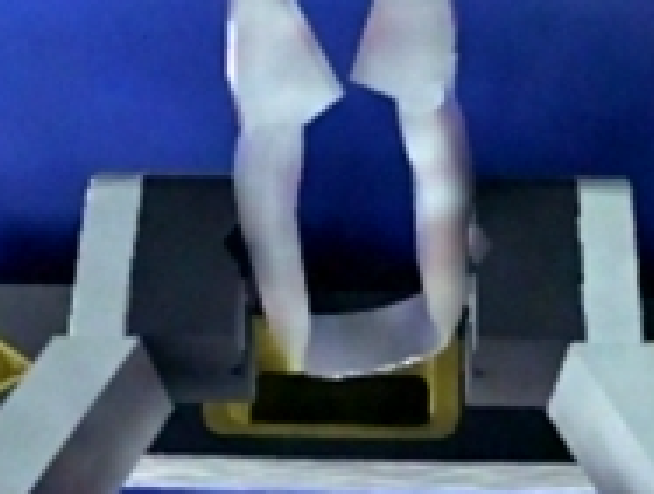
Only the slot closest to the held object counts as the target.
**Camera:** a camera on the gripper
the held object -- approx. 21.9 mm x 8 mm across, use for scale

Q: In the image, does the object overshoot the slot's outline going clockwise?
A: No.
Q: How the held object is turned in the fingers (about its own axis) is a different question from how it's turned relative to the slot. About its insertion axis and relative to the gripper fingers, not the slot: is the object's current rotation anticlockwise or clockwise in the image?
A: anticlockwise
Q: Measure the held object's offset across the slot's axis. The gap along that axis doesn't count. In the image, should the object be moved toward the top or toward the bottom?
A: Bottom
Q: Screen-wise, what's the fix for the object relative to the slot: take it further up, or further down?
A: Take it further down on the screen.
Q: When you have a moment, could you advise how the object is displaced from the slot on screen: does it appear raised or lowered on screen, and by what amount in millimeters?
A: Raised, 4 mm
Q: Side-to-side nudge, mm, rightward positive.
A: -5 mm
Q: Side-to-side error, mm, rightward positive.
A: 5 mm
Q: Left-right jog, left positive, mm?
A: 5 mm
